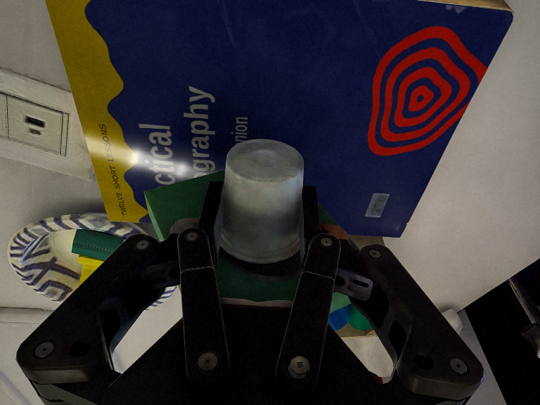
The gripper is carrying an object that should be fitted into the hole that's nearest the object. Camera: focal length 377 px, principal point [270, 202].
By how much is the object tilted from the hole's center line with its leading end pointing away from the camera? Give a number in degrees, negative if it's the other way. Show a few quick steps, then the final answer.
If it were straight, the object would be seen about 43° from end-on
It's seen about 46° from end-on
Its back end leans 46 - 43 = 3° away from the camera, so its leading end points toward the camera
Final answer: -3

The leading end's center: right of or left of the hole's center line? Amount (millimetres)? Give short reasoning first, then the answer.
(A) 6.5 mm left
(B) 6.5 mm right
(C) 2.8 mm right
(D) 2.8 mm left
Leading end at [260, 228], hole at [271, 236]
Gap along the axis ≈ 1.8 mm
Pushed straight in, it lands at [260, 230]
Its miss has a component of 11.9 px left
Scale that way ≈ 1.84 px/mm
Offset = 11.9 / 1.84 = 6.5 mm
Final answer: A

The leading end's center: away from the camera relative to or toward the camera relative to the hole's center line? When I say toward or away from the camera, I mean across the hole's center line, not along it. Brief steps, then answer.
Leading end at [260, 228], hole at [271, 236]
Gap along the axis ≈ 1.8 mm
Pushed straight in, it lands at [260, 230]
Its miss has a component of 5.4 px away from the camera
Scale that way ≈ 1.36 px/mm
Offset = 5.4 / 1.36 = 4.0 mm
Final answer: away

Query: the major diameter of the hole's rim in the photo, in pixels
95 px

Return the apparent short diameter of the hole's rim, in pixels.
71 px

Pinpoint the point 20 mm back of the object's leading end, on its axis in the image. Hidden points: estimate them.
[262, 199]

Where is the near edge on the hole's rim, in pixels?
[268, 275]

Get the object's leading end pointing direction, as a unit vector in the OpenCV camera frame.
[-0.07, 0.76, 0.64]

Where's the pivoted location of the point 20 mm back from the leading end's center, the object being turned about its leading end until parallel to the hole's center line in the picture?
[262, 201]
